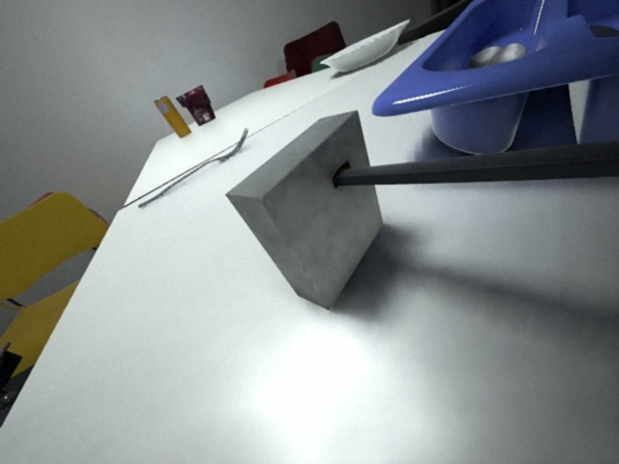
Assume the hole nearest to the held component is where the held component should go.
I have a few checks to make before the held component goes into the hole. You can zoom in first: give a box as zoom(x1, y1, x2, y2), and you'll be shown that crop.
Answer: zoom(260, 80, 440, 260)
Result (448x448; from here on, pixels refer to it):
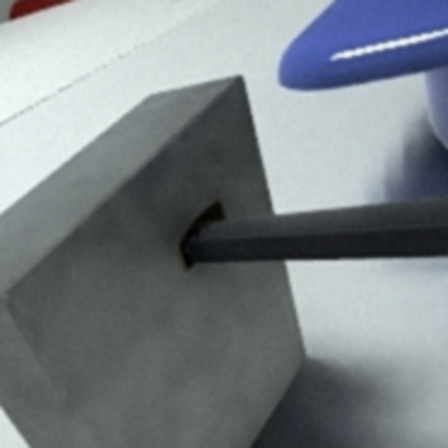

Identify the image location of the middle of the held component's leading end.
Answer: [202, 240]

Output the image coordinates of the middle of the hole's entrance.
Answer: [202, 233]

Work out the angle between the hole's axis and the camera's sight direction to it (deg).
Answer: 56

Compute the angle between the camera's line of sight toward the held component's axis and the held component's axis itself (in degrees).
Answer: 54

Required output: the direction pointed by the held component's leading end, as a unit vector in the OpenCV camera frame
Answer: [-0.71, -0.11, 0.69]

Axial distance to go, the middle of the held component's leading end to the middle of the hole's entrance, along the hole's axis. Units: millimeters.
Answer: 1.4 mm

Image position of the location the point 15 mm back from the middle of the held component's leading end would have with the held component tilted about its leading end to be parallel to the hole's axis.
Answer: [306, 240]

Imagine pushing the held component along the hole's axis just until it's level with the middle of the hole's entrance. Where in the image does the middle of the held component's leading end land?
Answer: [194, 240]

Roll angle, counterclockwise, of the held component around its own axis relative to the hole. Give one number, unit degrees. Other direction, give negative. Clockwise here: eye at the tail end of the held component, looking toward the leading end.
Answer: -16

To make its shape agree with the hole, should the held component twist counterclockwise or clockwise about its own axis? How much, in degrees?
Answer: 16° counterclockwise

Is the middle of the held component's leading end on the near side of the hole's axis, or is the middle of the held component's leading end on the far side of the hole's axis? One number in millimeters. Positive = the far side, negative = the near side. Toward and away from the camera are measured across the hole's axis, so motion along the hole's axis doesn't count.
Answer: -2.0

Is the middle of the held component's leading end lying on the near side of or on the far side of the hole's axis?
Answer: near side

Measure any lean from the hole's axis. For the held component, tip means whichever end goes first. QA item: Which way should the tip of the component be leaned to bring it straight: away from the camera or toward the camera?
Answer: The tip should be leaned 2° toward the camera.

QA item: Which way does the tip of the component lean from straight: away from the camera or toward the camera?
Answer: The tip leans 2° away from the camera.
